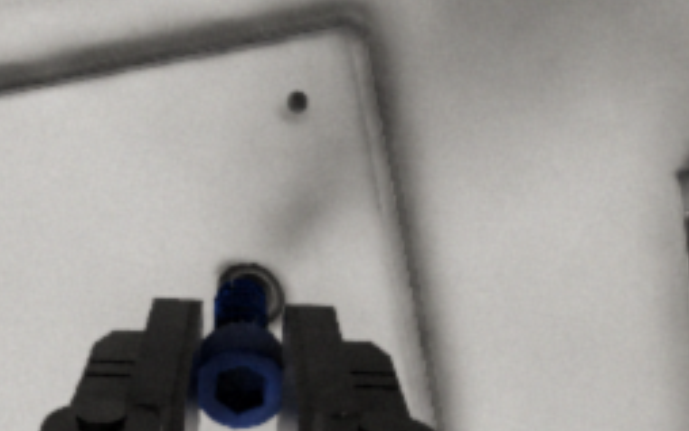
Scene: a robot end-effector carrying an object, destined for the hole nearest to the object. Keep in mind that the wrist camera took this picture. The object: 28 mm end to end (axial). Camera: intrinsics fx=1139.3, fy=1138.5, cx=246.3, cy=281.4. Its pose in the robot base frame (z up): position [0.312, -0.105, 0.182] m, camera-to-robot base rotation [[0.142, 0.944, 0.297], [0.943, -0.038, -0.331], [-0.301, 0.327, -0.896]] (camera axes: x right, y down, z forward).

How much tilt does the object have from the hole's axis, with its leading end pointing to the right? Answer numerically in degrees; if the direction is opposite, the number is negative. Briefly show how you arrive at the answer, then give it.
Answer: Leading end at x=240, y=300
20 mm back along its center line: x=240, y=361
If it were straight, that would be at x=197, y=348
The difference has a component of 41.6 px to the right
At about 6.79 px/mm, that's 41.6 / 6.79 = 6.1 mm
Its back end leans asin(6.1 / 20) = 18° that way, so its leading end points to the left
So: -18
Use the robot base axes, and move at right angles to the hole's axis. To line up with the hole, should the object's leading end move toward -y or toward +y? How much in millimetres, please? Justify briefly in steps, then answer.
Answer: Move to the right ≈ -1.5 mm, along [0.15, 0.99, 0.00]
Move toward the bottom of the picture ≈ 2.9 mm, along [0.99, -0.15, 0.00]
y: -1.5 × 0.99 + 2.9 × -0.15 = -1.9 mm
So: 1.9 mm -y
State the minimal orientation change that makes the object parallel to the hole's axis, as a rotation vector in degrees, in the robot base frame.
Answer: [17, -7, 0]
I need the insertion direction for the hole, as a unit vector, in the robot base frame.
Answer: [0.00, 0.00, -1.00]
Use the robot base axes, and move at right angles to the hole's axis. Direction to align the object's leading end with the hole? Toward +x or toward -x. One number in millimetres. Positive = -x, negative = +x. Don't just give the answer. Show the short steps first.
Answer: Move to the right ≈ -1.5 mm, along [0.15, 0.99, 0.00]
Move toward the bottom of the picture ≈ 2.9 mm, along [0.99, -0.15, 0.00]
x: -1.5 × 0.15 + 2.9 × 0.99 = 2.6 mm
So: -2.6
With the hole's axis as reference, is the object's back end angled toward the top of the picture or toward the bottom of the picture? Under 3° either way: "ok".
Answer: down
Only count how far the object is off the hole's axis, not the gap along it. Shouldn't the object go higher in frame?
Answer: No
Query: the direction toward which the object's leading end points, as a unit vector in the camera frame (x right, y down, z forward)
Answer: [-0.01, -0.41, 0.91]
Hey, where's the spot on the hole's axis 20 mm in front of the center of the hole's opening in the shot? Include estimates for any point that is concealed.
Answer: x=209, y=341
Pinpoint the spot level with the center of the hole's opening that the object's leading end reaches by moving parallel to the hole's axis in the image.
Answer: x=258, y=280
